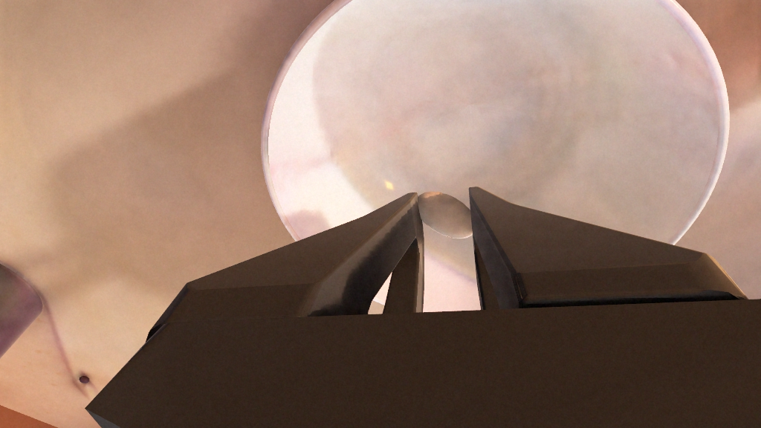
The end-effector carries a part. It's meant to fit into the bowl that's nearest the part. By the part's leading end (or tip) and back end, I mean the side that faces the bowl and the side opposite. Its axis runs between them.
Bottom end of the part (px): (446,213)
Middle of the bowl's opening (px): (471,193)
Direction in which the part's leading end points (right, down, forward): [0.03, -0.63, 0.78]
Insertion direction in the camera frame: [0.14, -0.65, 0.75]
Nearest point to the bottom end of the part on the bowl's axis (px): (471,200)
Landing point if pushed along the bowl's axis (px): (446,205)

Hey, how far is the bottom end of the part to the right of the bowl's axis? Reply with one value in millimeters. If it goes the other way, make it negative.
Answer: -7

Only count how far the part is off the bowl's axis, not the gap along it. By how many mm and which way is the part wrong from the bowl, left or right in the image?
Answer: 7 mm left

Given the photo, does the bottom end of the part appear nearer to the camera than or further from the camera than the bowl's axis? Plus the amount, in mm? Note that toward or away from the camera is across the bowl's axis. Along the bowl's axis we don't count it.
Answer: Further, 5 mm

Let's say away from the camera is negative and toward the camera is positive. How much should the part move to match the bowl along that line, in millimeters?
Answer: +5 mm

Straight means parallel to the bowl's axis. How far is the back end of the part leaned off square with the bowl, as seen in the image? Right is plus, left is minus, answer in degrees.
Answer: 6.6°

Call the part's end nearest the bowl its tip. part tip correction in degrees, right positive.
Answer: 6.6
